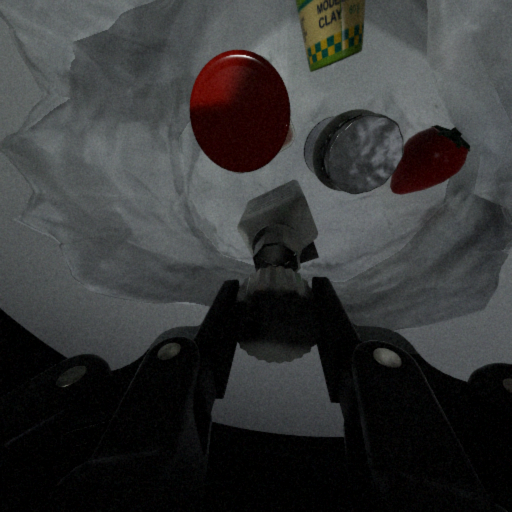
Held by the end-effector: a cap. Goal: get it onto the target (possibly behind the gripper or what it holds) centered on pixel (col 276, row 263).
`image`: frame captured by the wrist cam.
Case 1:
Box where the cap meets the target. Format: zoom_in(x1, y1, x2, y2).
zoom_in(190, 210, 360, 380)
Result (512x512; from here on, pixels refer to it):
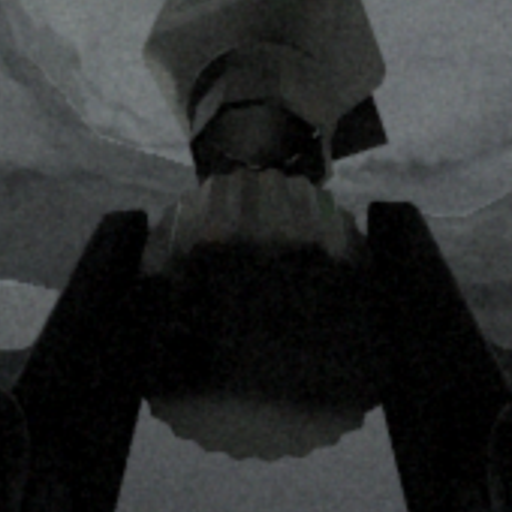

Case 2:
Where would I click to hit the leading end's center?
(256, 272)

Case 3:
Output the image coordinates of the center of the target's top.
(261, 160)

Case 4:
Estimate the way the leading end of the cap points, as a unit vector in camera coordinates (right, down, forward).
[0.09, -0.32, 0.94]

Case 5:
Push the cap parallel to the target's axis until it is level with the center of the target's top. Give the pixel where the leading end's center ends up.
(258, 159)

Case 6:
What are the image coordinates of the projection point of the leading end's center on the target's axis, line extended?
(260, 274)

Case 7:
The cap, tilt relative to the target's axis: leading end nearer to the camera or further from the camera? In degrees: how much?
12° further

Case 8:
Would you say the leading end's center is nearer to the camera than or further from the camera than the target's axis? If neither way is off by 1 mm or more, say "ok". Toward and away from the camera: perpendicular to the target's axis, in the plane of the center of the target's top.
ok
